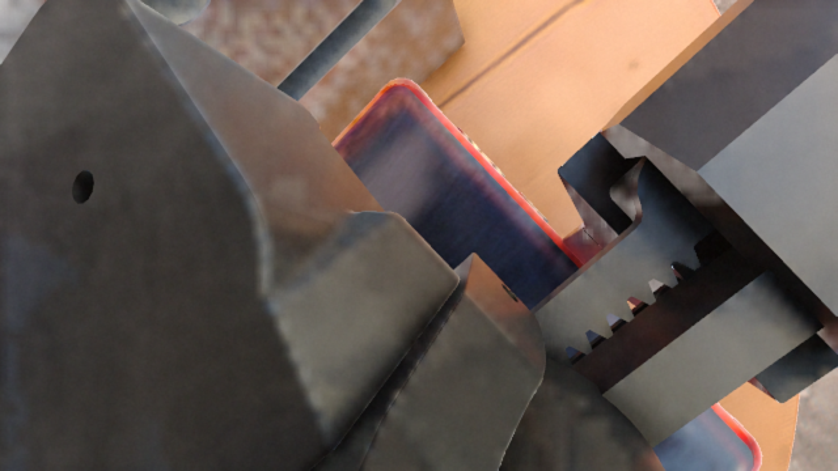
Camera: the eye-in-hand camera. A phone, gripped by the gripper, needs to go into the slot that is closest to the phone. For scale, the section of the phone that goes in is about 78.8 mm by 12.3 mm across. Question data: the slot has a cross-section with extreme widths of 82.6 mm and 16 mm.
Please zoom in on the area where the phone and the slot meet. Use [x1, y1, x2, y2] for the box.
[230, 0, 550, 320]
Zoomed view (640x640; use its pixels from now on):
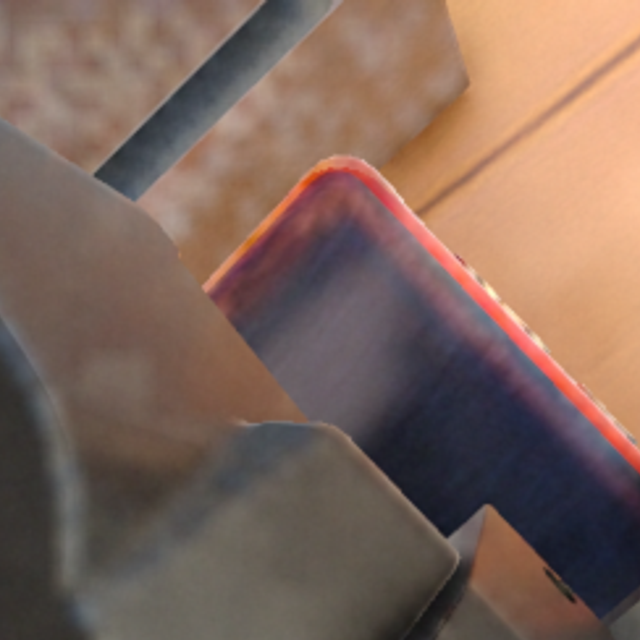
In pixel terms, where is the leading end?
(201, 294)
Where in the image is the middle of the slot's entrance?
(150, 153)
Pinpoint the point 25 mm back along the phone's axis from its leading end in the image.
(286, 390)
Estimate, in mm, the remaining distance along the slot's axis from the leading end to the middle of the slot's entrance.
19.3 mm
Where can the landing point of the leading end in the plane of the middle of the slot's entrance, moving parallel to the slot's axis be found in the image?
(141, 217)
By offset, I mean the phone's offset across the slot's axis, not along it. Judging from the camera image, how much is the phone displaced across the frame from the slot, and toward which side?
8.6 mm toward the left
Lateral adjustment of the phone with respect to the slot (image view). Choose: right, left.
Right
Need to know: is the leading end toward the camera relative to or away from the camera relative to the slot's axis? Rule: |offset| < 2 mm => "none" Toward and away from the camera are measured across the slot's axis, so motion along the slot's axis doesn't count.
away
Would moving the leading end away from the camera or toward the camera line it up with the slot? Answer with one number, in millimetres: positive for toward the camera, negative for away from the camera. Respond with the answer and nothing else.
16.0
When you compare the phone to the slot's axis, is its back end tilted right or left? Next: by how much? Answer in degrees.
right, 3 degrees
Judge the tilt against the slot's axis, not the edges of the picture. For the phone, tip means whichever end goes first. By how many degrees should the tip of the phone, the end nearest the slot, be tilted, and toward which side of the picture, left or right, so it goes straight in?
3° to the right
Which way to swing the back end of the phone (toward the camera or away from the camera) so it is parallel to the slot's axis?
away
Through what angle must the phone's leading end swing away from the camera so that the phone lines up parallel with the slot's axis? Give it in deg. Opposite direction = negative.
-3
